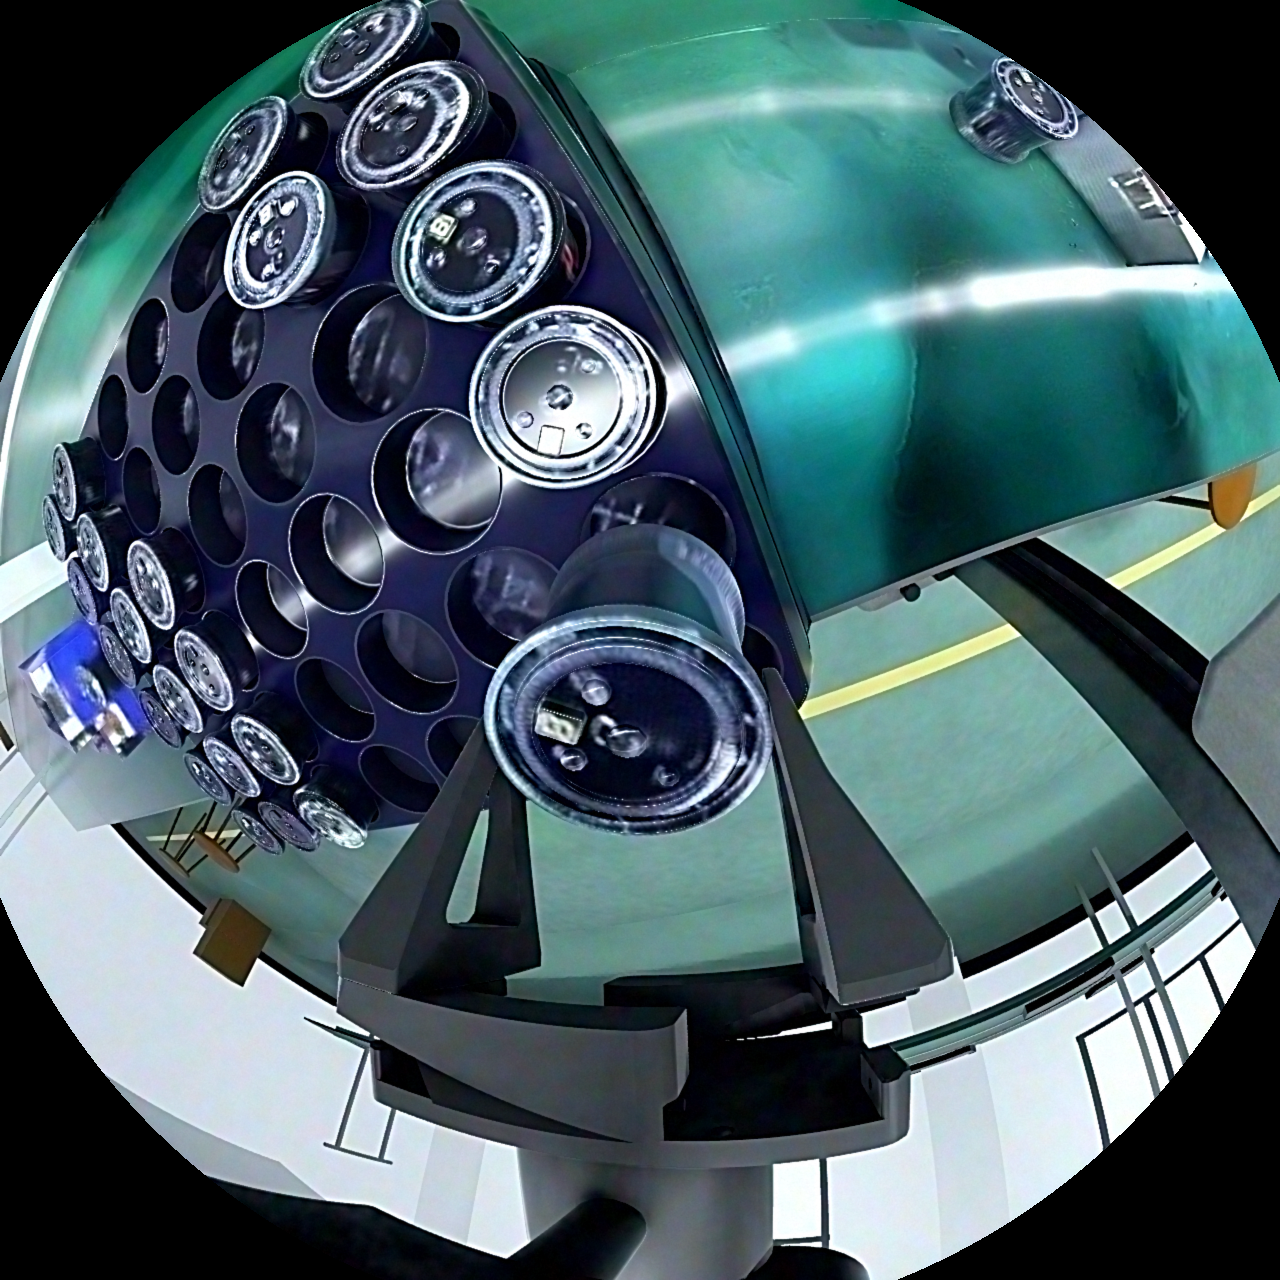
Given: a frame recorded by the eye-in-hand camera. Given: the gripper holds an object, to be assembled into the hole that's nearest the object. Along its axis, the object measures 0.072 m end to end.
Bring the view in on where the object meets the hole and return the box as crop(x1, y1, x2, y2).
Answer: crop(500, 420, 930, 850)
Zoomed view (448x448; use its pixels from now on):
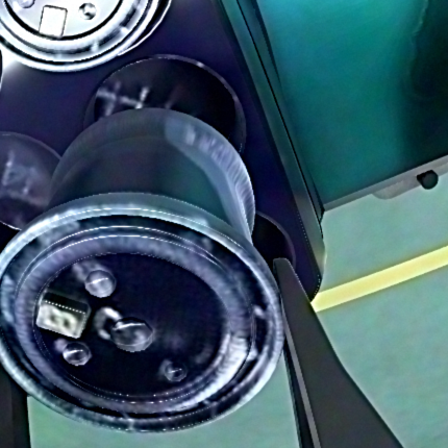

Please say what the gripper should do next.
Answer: Shift the object 0.6 mm right and 5.4 mm toward the camera. Then push it straight in.

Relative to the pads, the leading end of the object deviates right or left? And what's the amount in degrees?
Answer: right, 0.1°
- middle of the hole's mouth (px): (161, 136)
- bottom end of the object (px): (151, 202)
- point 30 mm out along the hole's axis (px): (158, 161)
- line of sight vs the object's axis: 27.1°
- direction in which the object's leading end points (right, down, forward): [0.08, -0.50, 0.86]
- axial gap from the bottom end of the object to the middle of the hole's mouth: 56.2 mm
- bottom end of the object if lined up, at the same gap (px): (155, 189)
